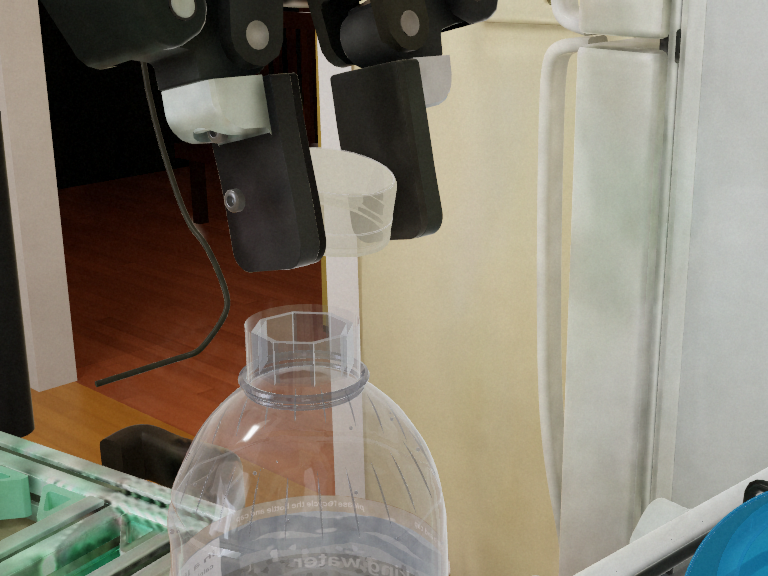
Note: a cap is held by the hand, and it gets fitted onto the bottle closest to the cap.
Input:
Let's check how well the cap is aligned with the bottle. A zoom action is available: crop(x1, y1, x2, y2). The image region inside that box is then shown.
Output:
crop(190, 110, 500, 420)
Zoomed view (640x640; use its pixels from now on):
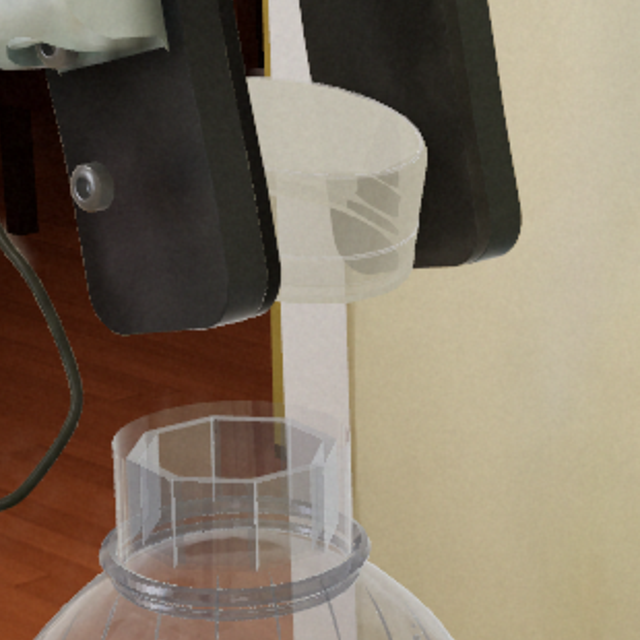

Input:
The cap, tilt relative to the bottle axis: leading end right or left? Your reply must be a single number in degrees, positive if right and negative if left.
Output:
-9

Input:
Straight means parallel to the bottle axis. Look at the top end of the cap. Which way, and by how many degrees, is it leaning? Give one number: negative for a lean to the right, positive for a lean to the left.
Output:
-9°

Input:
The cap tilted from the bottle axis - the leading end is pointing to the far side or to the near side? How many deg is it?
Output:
Far side, 10°

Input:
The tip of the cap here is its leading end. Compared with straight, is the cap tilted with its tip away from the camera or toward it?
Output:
It's tilted with its tip away from the camera.

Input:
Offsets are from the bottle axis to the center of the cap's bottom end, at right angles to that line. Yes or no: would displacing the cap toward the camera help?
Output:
Yes

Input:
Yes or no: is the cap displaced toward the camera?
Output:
No
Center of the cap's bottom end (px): (279, 243)
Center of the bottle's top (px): (231, 448)
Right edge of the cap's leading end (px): (412, 260)
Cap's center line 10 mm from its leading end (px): (293, 154)
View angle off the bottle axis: 71°
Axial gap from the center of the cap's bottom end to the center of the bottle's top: 21.3 mm
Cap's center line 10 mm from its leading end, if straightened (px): (277, 148)
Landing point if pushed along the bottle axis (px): (285, 440)
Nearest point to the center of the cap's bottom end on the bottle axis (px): (225, 250)
